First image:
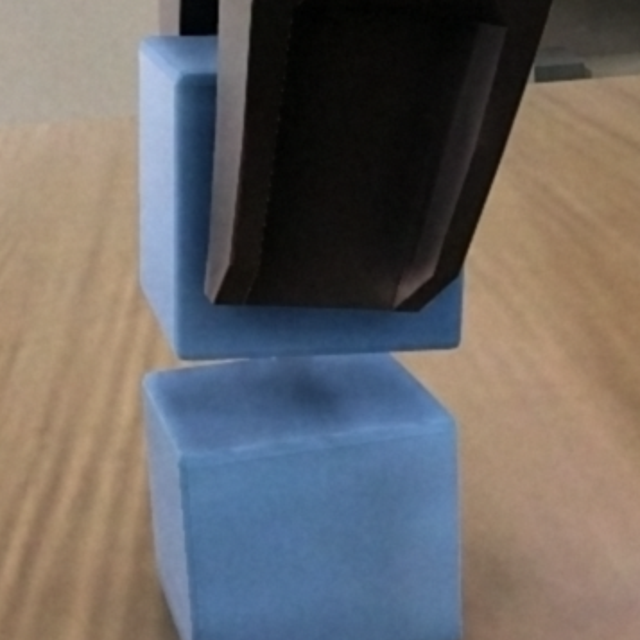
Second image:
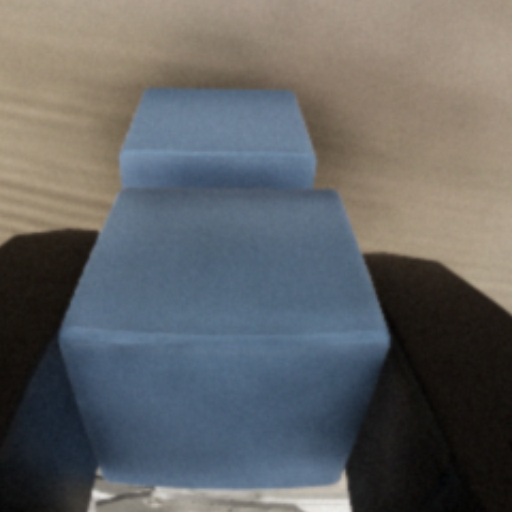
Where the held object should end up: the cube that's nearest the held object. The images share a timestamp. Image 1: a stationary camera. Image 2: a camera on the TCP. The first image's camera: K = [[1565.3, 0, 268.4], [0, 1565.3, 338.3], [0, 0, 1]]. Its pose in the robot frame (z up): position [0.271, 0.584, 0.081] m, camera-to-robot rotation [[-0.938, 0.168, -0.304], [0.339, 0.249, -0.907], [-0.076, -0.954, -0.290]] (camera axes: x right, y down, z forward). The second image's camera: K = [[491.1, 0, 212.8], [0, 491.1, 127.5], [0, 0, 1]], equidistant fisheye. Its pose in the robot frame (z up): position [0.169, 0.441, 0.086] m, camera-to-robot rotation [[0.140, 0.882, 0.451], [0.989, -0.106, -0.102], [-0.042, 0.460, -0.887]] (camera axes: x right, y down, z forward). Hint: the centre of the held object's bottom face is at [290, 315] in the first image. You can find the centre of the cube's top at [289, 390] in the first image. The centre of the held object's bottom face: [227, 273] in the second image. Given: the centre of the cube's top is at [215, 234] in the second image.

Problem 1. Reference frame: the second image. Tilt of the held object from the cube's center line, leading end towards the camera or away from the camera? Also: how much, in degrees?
away, 5°

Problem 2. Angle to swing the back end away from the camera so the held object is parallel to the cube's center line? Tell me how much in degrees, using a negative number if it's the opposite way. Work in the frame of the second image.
5

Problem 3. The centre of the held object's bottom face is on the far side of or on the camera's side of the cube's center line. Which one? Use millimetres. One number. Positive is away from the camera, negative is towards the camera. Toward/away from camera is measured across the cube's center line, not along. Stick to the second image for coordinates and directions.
-0.4

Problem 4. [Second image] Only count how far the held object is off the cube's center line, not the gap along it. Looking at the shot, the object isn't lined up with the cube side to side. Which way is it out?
Right

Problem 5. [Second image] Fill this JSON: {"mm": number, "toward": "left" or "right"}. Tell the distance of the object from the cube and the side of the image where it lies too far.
{"mm": 2.1, "toward": "right"}
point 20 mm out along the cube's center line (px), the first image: [275, 209]
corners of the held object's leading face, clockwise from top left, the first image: [137, 285], [382, 276], [464, 349], [177, 362]
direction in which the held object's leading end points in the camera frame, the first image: [-0.02, 0.96, 0.28]
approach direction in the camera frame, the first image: [0.08, 0.95, 0.29]
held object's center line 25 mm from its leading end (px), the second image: [225, 417]
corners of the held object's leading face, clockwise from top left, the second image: [117, 184], [341, 187], [317, 339], [135, 336]
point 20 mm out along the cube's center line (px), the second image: [209, 333]
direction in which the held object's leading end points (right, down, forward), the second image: [0.03, -0.38, 0.93]
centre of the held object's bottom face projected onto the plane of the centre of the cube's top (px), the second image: [228, 233]
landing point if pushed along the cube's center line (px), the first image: [296, 395]

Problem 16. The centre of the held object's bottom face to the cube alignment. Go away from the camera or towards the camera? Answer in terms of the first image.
away

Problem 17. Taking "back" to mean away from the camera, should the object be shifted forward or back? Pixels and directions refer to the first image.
back

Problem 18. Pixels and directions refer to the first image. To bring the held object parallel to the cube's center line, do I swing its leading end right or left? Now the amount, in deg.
right, 5°

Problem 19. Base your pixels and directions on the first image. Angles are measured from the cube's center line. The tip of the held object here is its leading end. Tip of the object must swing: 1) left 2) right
2
